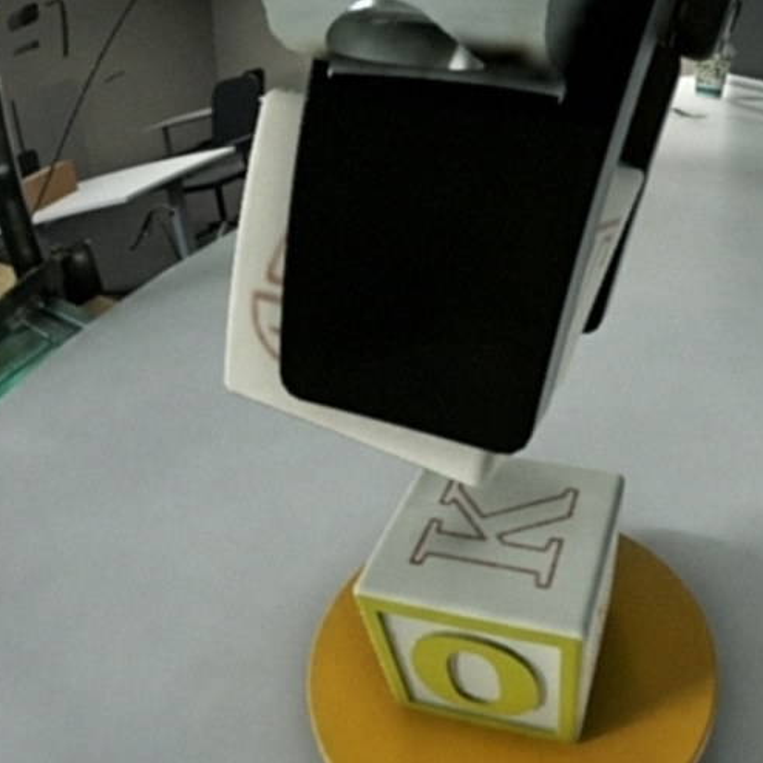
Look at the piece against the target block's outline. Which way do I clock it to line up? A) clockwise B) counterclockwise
B
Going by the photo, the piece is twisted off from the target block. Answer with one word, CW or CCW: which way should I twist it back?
CCW
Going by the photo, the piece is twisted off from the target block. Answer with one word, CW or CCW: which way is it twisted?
CW
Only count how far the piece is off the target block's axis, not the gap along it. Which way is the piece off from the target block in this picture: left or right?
left
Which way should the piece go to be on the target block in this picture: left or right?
right
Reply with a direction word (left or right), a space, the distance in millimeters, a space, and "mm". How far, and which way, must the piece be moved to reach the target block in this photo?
right 9.1 mm
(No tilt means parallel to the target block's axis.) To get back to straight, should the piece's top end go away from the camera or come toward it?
Toward
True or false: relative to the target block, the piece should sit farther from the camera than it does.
False
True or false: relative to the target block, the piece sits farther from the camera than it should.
True
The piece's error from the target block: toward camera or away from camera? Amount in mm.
Away from camera, 3.8 mm.
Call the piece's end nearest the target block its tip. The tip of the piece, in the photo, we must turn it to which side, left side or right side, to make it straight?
right
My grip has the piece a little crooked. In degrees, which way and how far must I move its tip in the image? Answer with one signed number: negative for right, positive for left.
-18°
